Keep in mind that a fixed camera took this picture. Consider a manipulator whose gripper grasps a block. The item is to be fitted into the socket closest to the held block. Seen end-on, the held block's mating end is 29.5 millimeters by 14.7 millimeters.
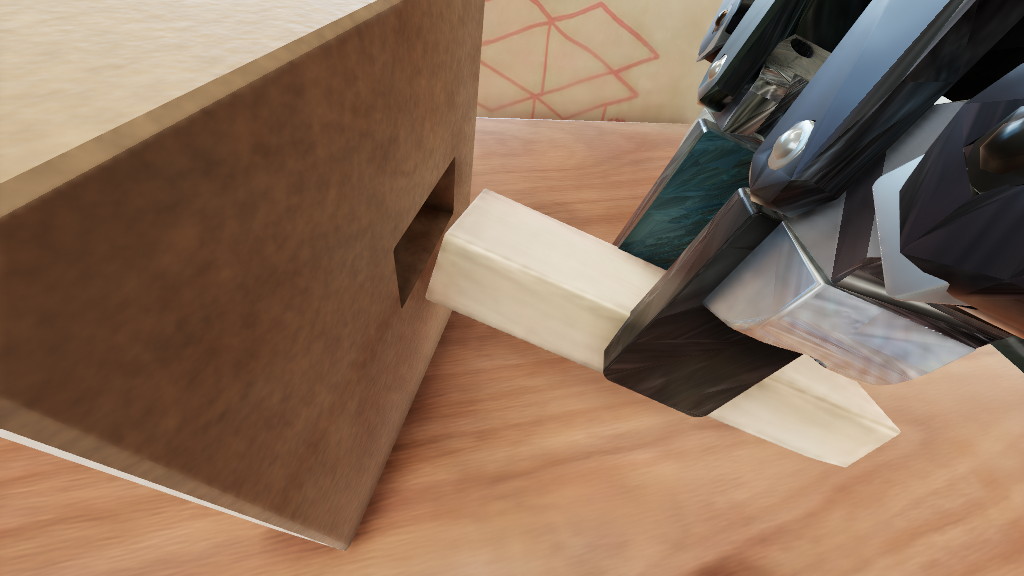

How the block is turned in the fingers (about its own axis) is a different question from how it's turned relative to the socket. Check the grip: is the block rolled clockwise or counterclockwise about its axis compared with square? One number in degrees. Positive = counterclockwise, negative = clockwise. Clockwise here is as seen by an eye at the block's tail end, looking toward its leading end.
-10

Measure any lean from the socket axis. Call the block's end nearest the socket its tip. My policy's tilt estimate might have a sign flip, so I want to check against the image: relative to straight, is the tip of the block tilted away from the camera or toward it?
The tip is tilted toward the camera.

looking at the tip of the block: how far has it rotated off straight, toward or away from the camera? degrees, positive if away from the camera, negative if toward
-5°

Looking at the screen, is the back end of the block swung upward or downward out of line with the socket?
downward

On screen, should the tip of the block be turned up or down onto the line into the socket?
down

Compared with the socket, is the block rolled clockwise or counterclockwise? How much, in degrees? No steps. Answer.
18 deg clockwise

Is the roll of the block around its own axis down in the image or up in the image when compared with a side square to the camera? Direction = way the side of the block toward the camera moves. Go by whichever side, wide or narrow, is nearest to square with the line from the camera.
down

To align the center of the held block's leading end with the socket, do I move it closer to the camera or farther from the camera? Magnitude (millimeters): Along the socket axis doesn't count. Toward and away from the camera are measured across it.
0 mm

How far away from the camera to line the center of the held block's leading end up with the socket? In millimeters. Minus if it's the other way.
0

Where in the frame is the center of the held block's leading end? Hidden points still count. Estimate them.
(457, 236)

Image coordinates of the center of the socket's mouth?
(429, 228)

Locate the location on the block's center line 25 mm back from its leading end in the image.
(564, 282)

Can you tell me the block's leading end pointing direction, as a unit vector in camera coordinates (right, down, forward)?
[-0.92, -0.39, -0.06]

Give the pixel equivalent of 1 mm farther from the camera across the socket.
1.4

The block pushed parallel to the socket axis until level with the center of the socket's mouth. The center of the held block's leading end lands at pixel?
(429, 229)
